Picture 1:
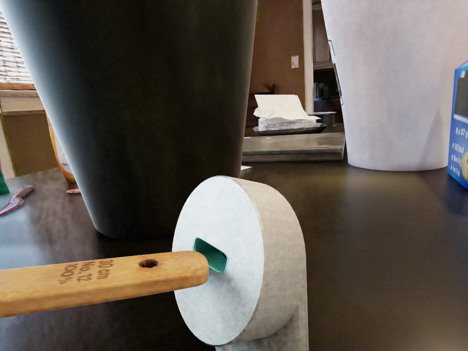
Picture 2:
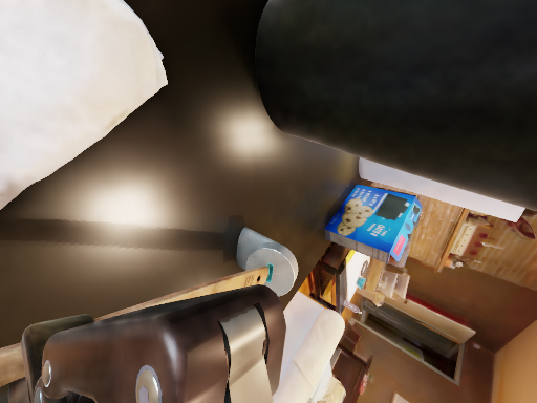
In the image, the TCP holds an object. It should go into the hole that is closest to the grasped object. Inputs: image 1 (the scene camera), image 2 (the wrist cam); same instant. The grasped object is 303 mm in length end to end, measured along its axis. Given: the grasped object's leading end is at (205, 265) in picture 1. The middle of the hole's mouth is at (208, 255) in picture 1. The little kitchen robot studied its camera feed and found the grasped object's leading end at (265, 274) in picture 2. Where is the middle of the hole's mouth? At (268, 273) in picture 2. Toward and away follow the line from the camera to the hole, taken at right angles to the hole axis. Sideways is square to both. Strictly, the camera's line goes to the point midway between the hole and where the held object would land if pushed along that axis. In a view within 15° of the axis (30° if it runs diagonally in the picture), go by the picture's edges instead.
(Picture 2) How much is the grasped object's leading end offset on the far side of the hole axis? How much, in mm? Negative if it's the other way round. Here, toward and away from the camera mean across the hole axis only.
3.3
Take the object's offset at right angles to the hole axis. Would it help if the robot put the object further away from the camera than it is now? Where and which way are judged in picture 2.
No
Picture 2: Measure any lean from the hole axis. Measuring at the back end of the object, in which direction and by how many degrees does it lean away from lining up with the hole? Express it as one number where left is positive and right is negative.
+17°
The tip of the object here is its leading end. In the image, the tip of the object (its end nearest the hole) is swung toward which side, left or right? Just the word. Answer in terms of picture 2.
right
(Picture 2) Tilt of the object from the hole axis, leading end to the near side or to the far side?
far side
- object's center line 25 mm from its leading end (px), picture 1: (134, 274)
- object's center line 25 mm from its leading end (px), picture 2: (253, 278)
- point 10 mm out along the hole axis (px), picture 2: (265, 277)
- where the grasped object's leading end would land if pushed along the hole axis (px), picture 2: (266, 273)
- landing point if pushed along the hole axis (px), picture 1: (209, 265)
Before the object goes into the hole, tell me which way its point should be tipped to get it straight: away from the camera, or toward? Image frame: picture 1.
Away
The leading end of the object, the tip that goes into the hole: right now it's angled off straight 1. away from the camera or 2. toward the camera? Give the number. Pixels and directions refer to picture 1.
2
